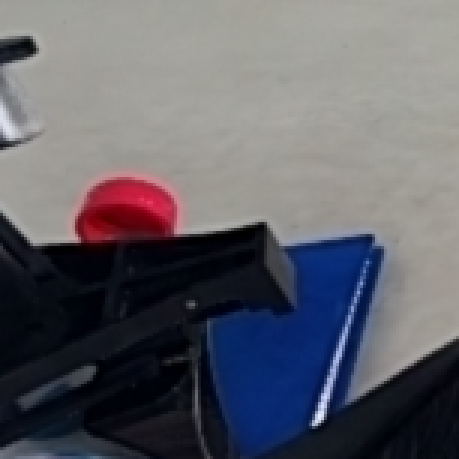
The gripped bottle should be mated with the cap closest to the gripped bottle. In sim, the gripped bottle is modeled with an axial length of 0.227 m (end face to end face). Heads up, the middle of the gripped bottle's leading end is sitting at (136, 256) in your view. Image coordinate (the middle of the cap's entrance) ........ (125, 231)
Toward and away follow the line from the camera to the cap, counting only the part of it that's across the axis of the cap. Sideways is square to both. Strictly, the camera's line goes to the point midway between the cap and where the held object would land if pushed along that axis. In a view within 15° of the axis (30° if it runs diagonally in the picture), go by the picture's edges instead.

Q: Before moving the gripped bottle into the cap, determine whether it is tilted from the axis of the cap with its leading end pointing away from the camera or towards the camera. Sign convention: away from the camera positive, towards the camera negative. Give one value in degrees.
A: 7.7
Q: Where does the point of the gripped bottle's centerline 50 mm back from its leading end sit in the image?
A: (114, 339)
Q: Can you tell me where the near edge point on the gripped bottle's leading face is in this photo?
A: (143, 232)
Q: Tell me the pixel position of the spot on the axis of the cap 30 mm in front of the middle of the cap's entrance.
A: (110, 284)
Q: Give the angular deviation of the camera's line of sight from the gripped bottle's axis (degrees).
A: 38.1°
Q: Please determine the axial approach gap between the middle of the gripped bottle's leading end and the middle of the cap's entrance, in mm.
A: 13 mm
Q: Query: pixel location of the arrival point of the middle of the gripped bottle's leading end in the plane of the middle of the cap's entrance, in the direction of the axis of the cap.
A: (142, 234)
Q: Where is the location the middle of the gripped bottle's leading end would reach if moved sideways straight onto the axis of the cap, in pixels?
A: (119, 253)
